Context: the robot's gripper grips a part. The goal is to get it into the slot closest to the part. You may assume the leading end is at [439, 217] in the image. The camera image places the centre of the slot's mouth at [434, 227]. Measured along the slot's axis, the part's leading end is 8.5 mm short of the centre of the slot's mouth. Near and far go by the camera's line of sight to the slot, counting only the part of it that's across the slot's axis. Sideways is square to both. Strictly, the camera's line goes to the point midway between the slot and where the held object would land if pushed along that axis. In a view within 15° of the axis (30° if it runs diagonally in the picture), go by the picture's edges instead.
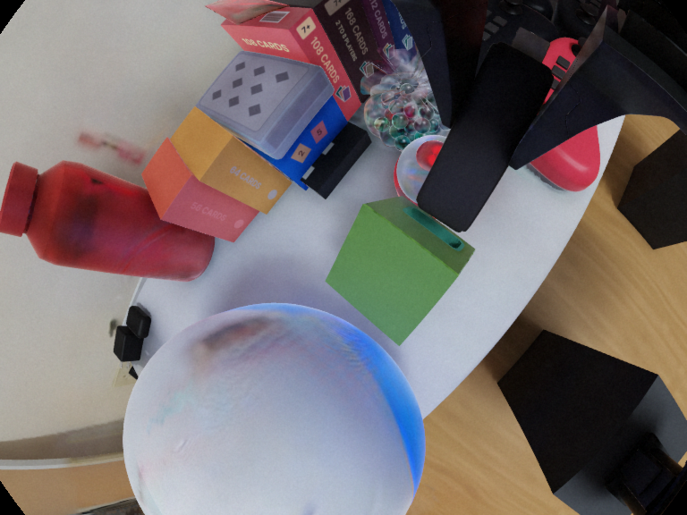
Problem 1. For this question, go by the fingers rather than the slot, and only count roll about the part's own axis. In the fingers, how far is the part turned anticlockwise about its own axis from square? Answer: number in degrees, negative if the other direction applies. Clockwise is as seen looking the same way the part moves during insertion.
7
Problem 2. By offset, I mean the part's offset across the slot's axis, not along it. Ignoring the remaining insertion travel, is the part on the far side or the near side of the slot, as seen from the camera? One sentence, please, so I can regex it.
It is on the near side.
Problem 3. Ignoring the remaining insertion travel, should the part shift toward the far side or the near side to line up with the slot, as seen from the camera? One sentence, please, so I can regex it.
It should shift toward the far side.
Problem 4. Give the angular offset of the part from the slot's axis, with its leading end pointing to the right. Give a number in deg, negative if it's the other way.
1
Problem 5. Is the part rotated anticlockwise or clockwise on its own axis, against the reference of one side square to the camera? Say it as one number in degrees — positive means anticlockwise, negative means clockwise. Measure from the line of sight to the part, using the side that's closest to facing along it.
-1
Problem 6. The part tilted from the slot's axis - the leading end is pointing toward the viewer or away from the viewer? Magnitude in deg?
away, 7°
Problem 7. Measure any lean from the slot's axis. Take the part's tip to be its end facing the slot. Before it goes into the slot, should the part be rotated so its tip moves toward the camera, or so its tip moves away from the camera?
It should be rotated so its tip moves toward the camera.
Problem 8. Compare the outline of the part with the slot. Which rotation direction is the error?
Counterclockwise
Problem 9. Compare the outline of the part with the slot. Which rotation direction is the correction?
Clockwise
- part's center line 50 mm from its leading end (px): [493, 122]
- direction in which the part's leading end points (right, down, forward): [-0.31, 0.71, 0.63]
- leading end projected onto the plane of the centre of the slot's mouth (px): [430, 232]
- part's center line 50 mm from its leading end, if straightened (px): [494, 124]
